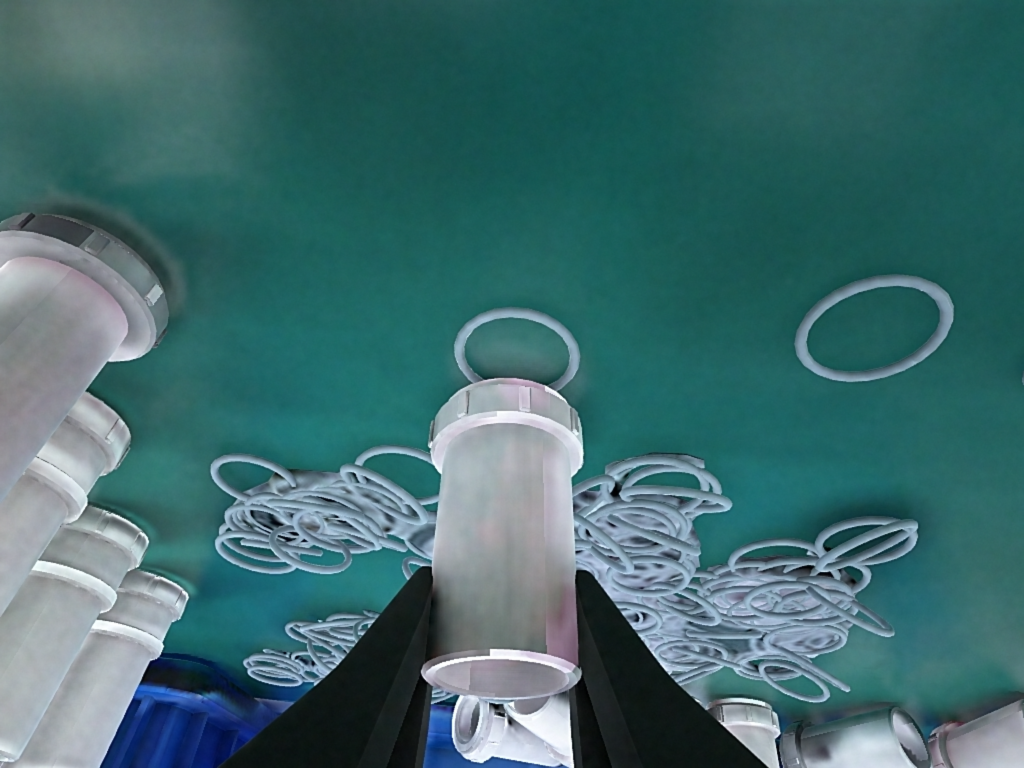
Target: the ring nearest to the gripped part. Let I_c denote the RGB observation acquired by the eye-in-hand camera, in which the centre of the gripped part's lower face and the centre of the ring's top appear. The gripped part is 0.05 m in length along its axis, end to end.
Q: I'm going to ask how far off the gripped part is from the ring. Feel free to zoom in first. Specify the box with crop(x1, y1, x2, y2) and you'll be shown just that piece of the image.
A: crop(200, 178, 790, 768)
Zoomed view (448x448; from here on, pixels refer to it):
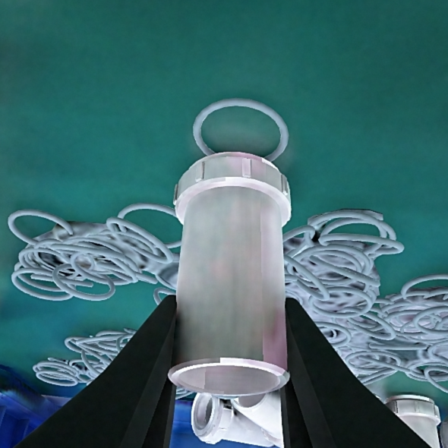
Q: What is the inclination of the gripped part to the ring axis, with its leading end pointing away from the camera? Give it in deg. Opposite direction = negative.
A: -1
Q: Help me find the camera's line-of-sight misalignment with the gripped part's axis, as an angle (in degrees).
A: 53
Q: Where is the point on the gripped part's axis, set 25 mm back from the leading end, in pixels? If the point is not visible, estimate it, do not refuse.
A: (231, 266)
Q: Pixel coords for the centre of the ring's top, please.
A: (239, 137)
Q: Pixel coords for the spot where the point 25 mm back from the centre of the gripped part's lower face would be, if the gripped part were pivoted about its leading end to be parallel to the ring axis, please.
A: (222, 264)
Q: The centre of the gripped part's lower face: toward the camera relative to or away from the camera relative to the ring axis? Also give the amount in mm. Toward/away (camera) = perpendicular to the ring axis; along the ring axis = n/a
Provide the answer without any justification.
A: 14.6 mm away
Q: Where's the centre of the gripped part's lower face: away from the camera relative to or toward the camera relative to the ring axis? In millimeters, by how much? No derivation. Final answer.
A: 14.6 mm away
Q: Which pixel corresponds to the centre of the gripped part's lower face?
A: (233, 182)
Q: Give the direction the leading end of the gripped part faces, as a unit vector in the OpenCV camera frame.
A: [0.02, -0.76, 0.65]
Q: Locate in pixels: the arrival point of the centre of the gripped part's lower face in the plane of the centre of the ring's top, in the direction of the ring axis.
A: (234, 174)
